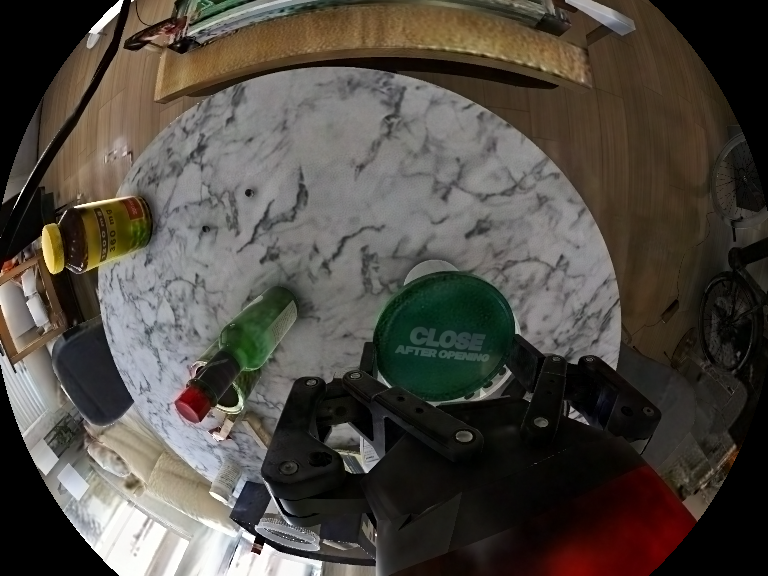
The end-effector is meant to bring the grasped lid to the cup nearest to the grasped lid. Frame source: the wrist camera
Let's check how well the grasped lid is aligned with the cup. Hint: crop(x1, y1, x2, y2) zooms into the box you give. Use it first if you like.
crop(330, 160, 630, 460)
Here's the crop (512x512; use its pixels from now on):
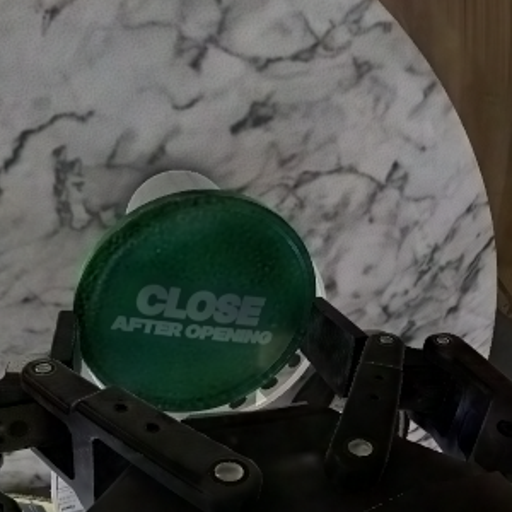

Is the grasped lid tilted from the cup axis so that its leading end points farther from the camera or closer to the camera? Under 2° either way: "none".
none

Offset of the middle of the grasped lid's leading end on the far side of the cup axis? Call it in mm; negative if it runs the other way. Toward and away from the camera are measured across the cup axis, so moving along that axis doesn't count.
-18

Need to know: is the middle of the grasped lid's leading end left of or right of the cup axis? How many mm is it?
left, 1 mm

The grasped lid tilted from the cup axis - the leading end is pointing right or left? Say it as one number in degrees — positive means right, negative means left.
-4

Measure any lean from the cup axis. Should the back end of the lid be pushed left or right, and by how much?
Left, 4°

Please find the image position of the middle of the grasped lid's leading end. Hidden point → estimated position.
(196, 308)

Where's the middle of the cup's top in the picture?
(208, 339)

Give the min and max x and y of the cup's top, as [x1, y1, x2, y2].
[81, 220, 327, 427]

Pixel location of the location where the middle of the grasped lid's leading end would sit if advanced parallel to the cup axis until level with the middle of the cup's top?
(194, 302)

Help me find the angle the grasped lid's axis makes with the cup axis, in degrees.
4°
